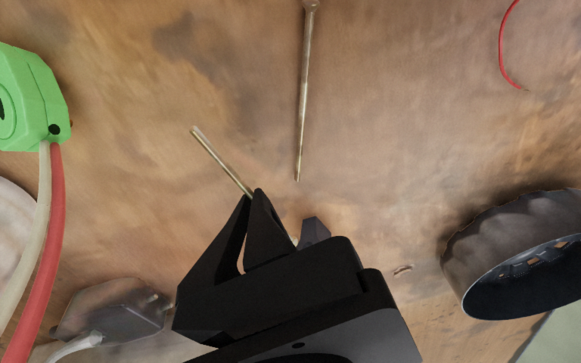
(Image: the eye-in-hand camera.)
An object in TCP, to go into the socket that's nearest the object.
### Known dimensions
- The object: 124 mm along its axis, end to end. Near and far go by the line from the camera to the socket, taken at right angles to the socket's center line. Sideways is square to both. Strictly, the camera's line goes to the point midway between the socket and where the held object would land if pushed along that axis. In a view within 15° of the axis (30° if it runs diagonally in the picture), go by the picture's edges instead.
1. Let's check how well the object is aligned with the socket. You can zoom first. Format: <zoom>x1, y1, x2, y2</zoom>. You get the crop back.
<zoom>240, 180, 340, 280</zoom>
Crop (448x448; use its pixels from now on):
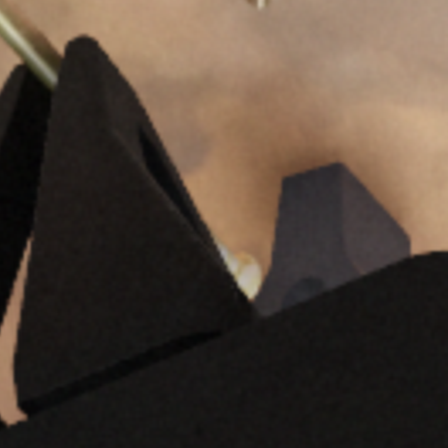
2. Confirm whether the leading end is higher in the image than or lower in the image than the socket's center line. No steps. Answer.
Lower
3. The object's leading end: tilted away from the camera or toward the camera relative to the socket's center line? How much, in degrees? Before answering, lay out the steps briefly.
If it were straight, the object would be seen about 44° from end-on
It's seen about 34° from end-on
Its rear end leans 44 - 34 = 10° toward the camera, so its leading end points away from the camera
=> Away, 10°
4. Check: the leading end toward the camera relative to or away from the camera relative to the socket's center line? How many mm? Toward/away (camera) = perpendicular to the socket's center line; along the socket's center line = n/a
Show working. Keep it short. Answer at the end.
Leading end at (240, 281), socket at (303, 303)
Gap along the axis ≈ 10.5 mm
Pushed straight in, it lands at (271, 310)
Its miss has a component of 18.9 px away from the camera
Scale that way ≈ 4.39 px/mm
Offset = 18.9 / 4.39 = 4.3 mm
=> Away, 4.3 mm
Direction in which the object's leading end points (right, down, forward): [0.38, 0.57, 0.73]
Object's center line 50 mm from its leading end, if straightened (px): (60, 117)
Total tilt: 12°
